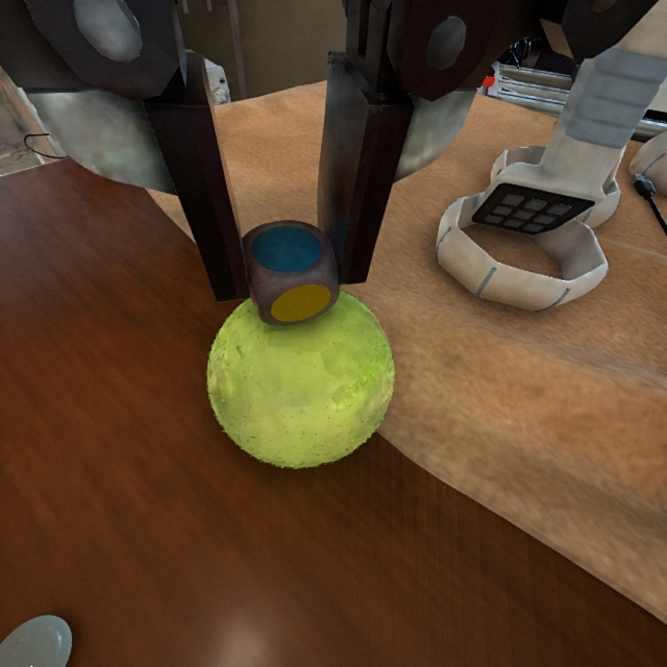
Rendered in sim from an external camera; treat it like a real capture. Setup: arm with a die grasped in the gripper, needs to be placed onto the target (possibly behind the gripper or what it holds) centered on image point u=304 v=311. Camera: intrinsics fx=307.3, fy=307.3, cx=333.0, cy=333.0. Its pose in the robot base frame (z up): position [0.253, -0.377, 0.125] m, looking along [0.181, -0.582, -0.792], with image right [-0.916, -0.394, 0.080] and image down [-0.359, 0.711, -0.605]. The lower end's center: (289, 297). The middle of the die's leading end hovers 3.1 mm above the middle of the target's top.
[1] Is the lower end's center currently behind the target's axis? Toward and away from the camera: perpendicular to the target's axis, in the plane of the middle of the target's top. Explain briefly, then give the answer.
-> Lower end at (289, 297), target at (304, 311)
Gap along the axis ≈ 3.1 mm
Pushed straight on, it lands at (290, 304)
Its miss has a component of 7.2 px away from the viewer
Scale that way ≈ 2.65 px/mm
Offset = 7.2 / 2.65 = 2.7 mm
Answer: Yes

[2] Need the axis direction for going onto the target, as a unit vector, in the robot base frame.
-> [0.00, 0.00, -1.00]

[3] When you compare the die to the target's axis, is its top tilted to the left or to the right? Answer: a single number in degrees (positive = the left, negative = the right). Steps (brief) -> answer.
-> Lower end at (289, 297)
10 mm back along its center line: (289, 273)
If it were straight, that would be at (288, 269)
The difference has a component of 0.6 px to the right
At about 4.06 px/mm, that's 0.6 / 4.06 = 0.1 mm
Its top leans asin(0.1 / 10) = 1° that way, so its lower end points to the left
Answer: -1

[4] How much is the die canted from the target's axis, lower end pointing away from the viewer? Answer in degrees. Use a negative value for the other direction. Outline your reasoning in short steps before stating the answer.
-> If it were straight, the die would be seen about 44° from end-on
It's seen about 36° from end-on
Its top leans 44 - 36 = 8° toward the viewer, so its lower end points away from the viewer
Answer: 8
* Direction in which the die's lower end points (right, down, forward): [-0.10, 0.49, 0.86]
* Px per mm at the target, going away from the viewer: 2.7
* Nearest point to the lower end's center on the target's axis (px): (304, 304)
